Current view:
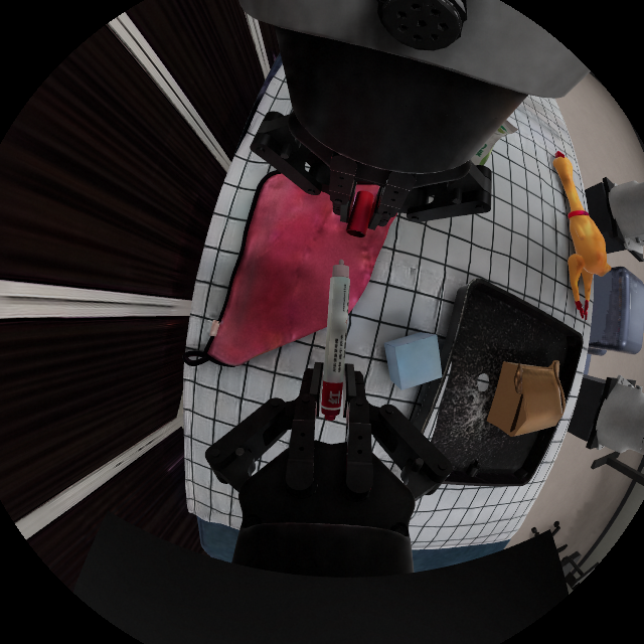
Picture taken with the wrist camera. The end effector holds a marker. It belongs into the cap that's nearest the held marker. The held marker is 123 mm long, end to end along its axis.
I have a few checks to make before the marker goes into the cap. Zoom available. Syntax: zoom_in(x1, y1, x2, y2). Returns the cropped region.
zoom_in(260, 200, 400, 340)
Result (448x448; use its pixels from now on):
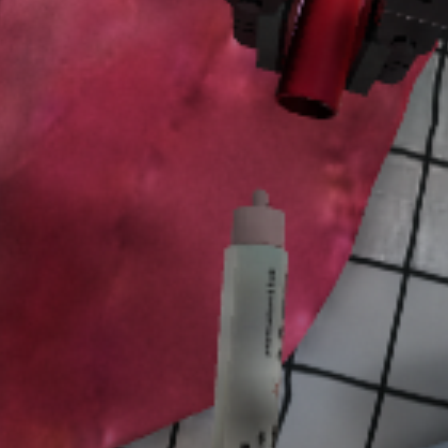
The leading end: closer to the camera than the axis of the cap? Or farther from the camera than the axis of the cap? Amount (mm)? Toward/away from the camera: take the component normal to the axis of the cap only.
Can't tell exactly from this view: somewhere between 9.0 mm closer and 2.0 mm farther. I'd look again from closer, or from another side.
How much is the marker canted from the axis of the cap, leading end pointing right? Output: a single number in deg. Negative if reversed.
-11
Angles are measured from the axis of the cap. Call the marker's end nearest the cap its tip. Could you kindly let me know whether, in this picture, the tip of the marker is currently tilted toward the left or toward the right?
The tip is tilted toward the left.
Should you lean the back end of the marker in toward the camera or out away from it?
away
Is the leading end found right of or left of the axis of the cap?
left
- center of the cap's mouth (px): (305, 107)
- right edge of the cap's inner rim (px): (333, 114)
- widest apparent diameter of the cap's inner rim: 56 px
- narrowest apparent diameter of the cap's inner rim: 18 px
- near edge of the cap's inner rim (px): (308, 98)
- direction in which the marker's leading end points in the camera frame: [0.07, -1.00, 0.04]
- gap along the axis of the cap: 23.0 mm
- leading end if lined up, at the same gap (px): (283, 194)
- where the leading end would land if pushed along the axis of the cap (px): (283, 101)
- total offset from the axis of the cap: 5.8 mm
